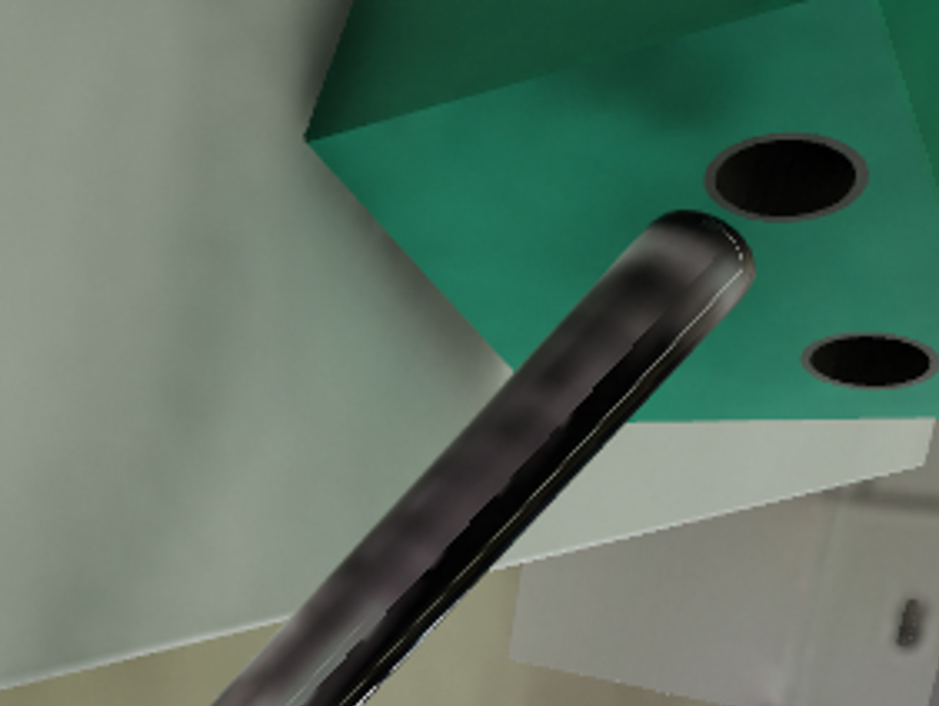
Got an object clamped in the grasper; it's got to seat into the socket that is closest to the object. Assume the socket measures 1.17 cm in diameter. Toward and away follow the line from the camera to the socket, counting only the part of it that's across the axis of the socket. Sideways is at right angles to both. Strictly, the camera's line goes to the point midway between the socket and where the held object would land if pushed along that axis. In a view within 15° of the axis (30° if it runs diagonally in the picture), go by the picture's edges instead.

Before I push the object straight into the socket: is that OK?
No. Tilt the object's tail end 24° right, pivoting on its leading end. Move the object 4.3 mm right and 4.9 mm to the far side. Then guide it straight in.

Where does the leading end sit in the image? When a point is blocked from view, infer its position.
(711, 243)

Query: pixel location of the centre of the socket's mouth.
(783, 180)

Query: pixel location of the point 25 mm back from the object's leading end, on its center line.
(525, 444)

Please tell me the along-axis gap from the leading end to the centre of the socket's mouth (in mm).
10.6

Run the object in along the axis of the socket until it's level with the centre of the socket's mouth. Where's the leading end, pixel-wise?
(742, 143)

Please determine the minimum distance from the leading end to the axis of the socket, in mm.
6.5
